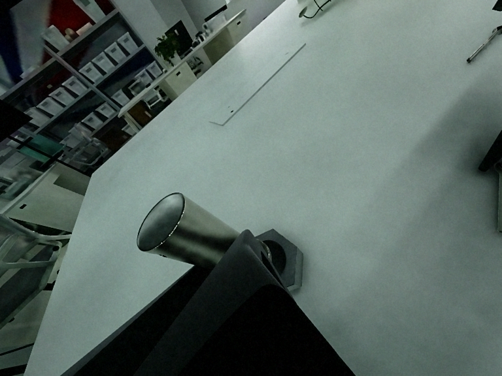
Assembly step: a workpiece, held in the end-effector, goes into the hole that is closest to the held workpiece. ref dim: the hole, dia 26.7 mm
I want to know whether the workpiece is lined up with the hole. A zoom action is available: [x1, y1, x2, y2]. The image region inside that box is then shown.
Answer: [120, 170, 320, 370]
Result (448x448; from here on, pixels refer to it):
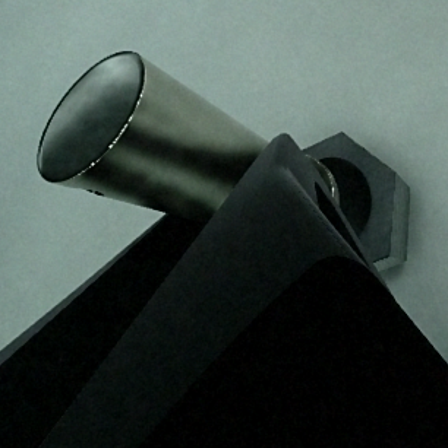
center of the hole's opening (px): (330, 199)
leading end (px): (295, 204)
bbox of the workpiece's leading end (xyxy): [254, 155, 340, 260]
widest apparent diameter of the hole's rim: 91 px
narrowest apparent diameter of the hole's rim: 78 px
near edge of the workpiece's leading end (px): (337, 224)
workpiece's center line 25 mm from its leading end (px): (244, 180)
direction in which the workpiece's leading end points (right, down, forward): [0.45, 0.55, 0.70]
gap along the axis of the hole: 20.6 mm
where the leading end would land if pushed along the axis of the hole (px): (323, 215)
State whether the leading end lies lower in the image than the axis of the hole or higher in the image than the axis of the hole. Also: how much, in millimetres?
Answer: 5.2 mm lower
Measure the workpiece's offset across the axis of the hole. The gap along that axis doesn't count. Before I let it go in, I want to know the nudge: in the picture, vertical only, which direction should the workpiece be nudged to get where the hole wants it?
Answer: Up
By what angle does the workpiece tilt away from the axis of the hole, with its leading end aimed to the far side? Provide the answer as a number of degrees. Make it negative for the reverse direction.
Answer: -1.2
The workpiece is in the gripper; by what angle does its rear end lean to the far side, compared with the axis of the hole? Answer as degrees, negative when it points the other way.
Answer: 1.2
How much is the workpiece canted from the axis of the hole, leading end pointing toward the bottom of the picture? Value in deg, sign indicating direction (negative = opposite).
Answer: 1.3
